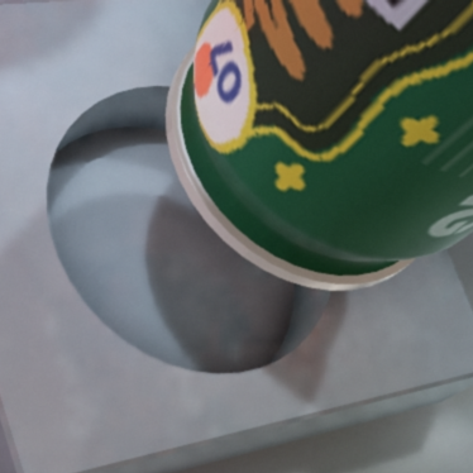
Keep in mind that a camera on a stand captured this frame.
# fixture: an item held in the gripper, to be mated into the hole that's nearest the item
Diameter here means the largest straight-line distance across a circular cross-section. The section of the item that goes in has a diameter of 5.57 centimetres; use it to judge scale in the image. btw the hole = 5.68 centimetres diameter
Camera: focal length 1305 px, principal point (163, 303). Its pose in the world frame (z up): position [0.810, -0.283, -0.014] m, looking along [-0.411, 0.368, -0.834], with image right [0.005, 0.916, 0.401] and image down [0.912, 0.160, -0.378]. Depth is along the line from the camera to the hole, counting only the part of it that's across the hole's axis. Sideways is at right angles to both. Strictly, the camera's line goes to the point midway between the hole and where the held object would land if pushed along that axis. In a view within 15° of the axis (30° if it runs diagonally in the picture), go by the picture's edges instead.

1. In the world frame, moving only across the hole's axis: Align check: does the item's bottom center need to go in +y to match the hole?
no
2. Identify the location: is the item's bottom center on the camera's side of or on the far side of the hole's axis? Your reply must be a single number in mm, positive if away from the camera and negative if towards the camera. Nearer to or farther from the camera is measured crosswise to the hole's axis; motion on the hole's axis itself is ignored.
13.2
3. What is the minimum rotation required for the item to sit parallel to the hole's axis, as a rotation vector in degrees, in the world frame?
[-1, 1, 0]
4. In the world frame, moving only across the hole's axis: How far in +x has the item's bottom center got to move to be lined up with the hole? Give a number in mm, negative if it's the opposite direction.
7.3
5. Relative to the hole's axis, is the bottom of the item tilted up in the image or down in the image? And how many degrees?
down, 1 degree
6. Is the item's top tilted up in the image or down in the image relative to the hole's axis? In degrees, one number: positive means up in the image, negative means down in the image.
1
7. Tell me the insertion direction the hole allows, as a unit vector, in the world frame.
[0.00, 0.00, -1.00]
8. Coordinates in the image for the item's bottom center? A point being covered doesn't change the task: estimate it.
(304, 152)
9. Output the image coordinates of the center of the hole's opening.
(196, 224)
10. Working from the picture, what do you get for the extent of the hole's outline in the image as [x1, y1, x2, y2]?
[47, 86, 334, 373]
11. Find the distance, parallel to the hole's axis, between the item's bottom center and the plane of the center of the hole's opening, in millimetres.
19.1 mm
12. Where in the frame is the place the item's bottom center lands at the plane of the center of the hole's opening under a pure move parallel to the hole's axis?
(254, 201)
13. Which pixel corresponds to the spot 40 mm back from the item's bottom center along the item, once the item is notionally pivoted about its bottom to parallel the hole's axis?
(437, 23)
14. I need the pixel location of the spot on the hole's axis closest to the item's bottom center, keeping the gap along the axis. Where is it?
(244, 175)
